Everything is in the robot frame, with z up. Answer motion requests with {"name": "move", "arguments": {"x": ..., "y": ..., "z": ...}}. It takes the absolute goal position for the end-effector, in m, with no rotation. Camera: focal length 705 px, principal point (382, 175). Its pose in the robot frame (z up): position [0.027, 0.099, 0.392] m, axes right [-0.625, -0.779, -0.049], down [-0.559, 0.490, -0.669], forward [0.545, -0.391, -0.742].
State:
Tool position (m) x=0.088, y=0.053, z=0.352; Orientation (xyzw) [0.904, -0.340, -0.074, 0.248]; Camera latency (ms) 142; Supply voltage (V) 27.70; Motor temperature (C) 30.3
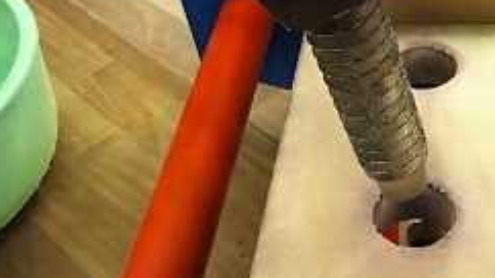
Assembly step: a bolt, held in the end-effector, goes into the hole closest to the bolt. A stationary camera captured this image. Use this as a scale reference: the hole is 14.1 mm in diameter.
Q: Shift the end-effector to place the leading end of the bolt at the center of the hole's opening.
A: {"name": "move", "arguments": {"x": 0.087, "y": 0.052, "z": 0.345}}

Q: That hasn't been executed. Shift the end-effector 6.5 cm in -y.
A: {"name": "move", "arguments": {"x": 0.088, "y": -0.012, "z": 0.352}}
